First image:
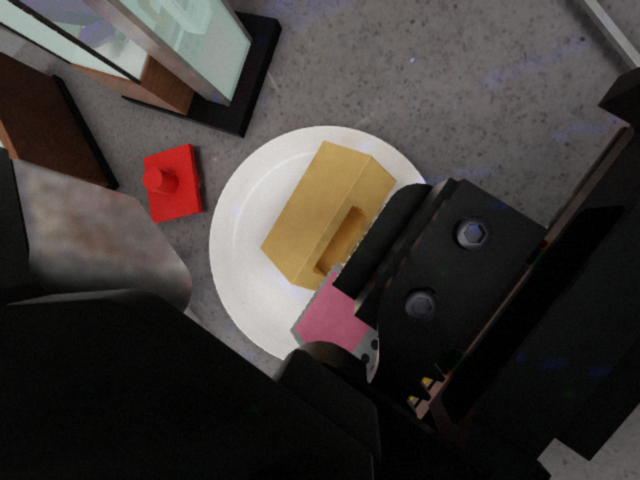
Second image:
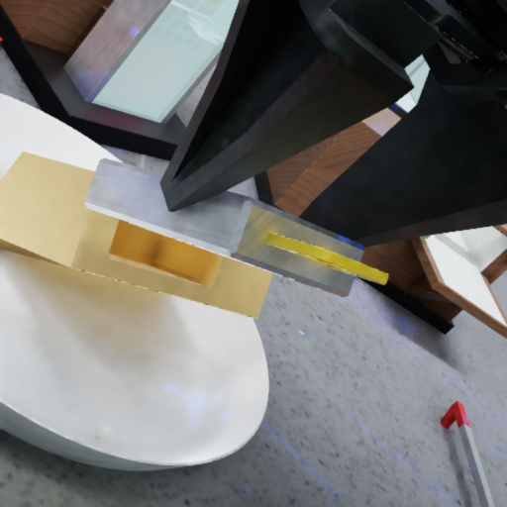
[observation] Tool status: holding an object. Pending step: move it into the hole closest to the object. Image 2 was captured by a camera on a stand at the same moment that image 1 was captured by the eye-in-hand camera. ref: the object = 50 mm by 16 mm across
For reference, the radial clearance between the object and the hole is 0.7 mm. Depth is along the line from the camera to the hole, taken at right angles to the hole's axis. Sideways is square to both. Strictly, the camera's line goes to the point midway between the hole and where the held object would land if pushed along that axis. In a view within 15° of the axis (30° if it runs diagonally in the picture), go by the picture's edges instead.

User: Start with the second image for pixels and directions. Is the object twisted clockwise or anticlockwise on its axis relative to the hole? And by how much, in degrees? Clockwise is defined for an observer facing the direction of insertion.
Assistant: clockwise, 0.9°

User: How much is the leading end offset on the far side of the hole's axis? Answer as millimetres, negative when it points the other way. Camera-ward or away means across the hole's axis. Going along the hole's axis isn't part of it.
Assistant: -32

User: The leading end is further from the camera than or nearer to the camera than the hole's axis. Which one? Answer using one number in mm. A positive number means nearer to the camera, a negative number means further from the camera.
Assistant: 32

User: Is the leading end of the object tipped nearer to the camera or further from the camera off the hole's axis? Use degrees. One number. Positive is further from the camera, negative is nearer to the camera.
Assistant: 1.1

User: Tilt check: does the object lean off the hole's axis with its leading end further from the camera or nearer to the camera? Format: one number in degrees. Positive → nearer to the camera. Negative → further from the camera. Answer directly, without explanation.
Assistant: -1.1

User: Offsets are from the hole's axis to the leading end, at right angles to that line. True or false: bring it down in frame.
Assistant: True

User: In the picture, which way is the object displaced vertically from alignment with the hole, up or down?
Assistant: Up

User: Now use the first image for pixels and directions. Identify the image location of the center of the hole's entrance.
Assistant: (340, 242)

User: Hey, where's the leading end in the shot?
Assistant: (319, 298)

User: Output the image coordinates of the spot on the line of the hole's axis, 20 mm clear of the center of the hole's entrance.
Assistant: (359, 256)

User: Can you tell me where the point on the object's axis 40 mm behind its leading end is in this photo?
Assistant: (363, 347)

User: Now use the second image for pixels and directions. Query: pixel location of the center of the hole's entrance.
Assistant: (169, 251)

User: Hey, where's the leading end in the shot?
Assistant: (151, 204)

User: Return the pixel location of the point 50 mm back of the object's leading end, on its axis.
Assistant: (254, 236)

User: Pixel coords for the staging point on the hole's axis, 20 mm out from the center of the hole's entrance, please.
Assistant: (205, 263)

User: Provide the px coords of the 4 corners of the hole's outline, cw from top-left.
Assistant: (122, 209), (227, 244), (212, 288), (106, 257)

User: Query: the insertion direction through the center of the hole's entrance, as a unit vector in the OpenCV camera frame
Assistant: [-0.67, -0.22, 0.71]

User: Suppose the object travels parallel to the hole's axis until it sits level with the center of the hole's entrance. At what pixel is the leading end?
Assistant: (111, 192)

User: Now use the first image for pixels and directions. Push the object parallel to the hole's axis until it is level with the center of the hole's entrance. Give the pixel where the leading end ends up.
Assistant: (301, 278)

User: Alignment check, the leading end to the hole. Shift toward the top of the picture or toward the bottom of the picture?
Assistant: up

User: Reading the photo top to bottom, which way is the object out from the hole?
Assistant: Toward the bottom
